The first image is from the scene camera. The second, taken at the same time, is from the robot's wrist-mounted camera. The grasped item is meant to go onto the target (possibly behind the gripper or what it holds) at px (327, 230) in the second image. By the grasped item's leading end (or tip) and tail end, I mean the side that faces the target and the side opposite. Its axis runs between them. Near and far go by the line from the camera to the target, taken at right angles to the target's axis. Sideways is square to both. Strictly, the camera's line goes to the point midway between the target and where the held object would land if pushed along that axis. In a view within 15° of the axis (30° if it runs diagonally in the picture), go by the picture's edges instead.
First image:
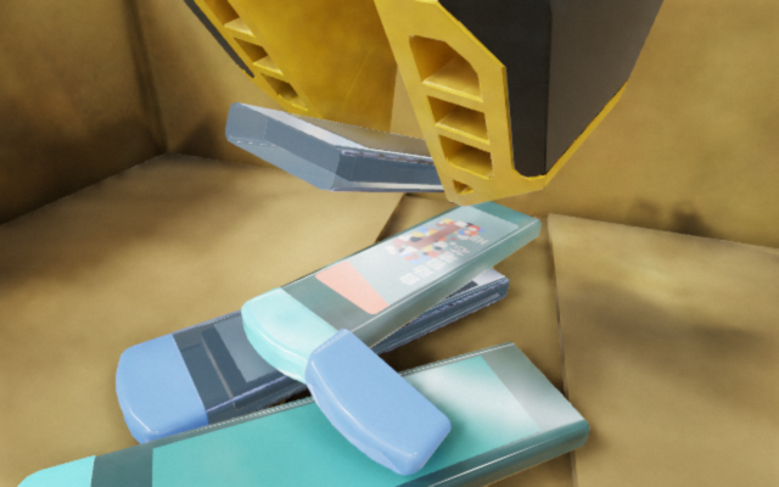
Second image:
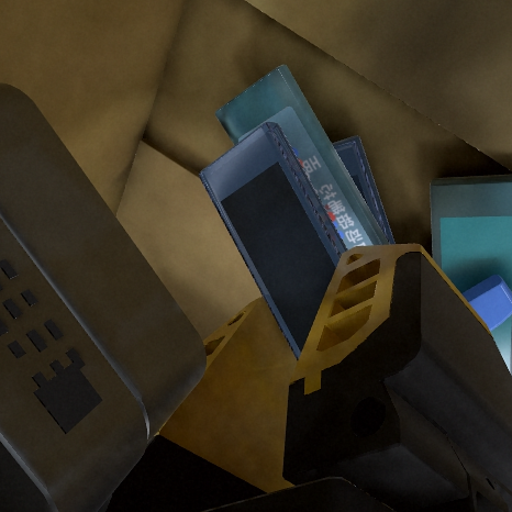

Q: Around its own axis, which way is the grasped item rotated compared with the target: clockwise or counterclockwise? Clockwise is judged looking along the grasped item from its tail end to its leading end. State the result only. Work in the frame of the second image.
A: counterclockwise
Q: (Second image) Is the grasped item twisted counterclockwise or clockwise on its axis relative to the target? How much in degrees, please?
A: counterclockwise, 4°
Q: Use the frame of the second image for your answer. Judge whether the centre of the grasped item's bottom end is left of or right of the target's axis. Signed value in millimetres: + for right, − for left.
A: 5.7
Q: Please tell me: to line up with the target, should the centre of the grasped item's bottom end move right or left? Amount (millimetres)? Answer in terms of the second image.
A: left, 5.7 mm
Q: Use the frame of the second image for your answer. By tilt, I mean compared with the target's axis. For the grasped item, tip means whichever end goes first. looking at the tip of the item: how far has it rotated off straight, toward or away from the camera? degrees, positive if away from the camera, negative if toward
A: +12°
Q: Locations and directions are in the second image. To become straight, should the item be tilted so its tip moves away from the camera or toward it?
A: It should be tilted so its tip moves toward the camera.
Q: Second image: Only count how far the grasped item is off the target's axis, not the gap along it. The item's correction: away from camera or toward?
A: Toward the camera.
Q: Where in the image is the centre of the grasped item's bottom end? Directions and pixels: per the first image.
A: [412, 174]
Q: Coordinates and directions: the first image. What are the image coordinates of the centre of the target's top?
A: [416, 254]
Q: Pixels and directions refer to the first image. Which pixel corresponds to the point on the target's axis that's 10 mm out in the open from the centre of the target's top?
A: [419, 226]
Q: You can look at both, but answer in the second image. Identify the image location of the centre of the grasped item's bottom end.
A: [316, 284]
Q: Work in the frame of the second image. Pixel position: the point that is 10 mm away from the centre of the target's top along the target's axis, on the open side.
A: [320, 242]
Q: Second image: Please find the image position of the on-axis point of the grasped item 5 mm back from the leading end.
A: [310, 288]
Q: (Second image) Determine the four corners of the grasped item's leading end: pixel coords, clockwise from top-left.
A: [210, 172], [278, 121], [437, 411], [352, 437]
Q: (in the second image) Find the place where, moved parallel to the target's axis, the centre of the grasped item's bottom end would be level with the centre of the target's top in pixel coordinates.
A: [338, 243]
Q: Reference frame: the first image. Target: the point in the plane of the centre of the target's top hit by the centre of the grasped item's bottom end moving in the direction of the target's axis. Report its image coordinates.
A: [404, 262]
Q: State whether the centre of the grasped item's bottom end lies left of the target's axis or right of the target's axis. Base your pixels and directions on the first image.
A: left
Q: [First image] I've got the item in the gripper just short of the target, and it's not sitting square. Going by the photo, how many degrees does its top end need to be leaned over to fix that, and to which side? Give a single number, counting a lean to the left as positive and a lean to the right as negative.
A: 13°
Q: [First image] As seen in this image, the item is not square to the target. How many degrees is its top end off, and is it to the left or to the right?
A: 13 degrees, to the right
